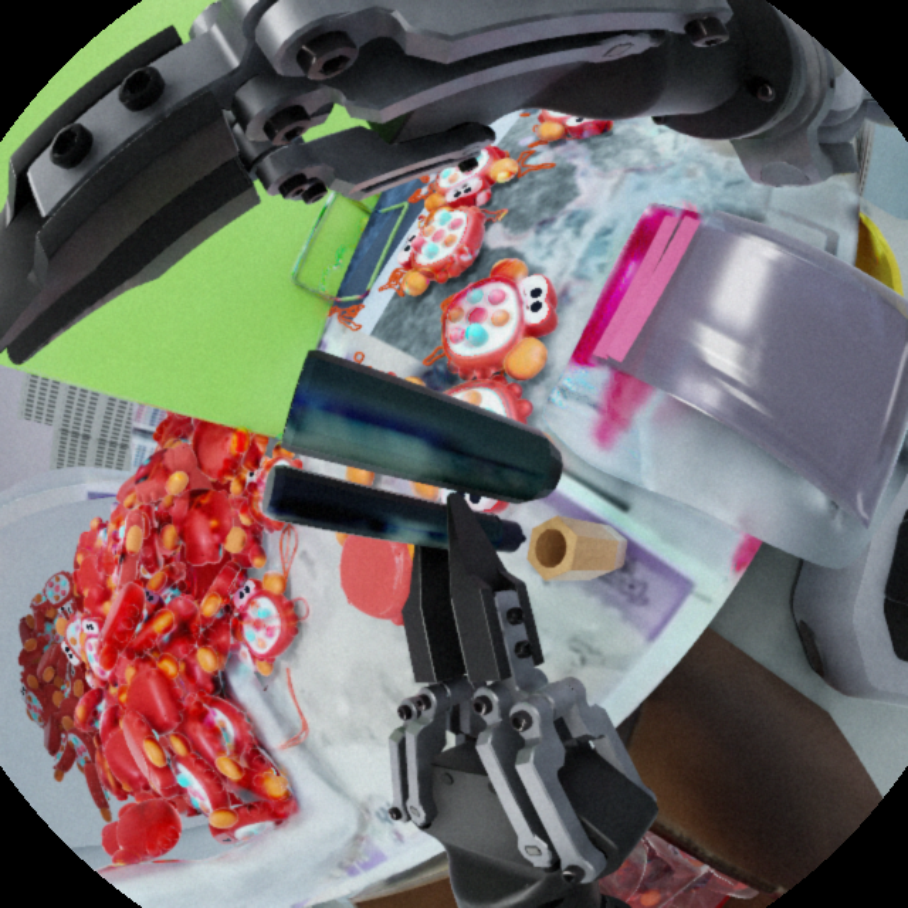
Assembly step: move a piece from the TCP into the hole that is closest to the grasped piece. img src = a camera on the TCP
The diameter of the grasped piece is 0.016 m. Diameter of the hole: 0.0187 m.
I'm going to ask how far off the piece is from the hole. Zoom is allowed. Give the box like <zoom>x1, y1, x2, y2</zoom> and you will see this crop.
<zoom>380, 410, 610, 640</zoom>
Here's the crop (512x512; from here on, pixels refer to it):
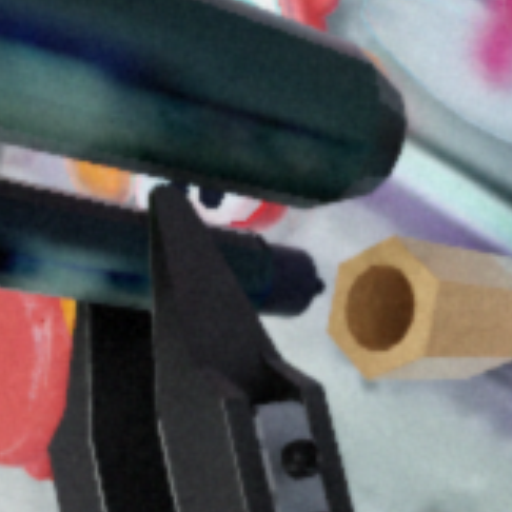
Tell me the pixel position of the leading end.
(321, 287)
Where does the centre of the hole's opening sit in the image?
(379, 307)
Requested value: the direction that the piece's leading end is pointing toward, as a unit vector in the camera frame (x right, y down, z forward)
[0.77, 0.25, 0.59]
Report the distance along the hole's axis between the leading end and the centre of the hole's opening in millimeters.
24 mm
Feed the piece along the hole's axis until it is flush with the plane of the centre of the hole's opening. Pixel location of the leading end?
(398, 296)
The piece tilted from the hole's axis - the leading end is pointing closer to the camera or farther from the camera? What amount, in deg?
Farther, 1°
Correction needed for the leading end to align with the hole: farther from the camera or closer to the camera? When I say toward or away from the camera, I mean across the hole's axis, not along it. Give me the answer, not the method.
Farther
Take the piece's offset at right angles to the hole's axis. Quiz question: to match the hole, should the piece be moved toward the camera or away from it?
Away from it
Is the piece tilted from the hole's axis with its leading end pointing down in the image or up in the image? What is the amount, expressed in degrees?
Down, 1°
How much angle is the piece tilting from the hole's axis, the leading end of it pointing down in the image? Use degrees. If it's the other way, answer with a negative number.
1
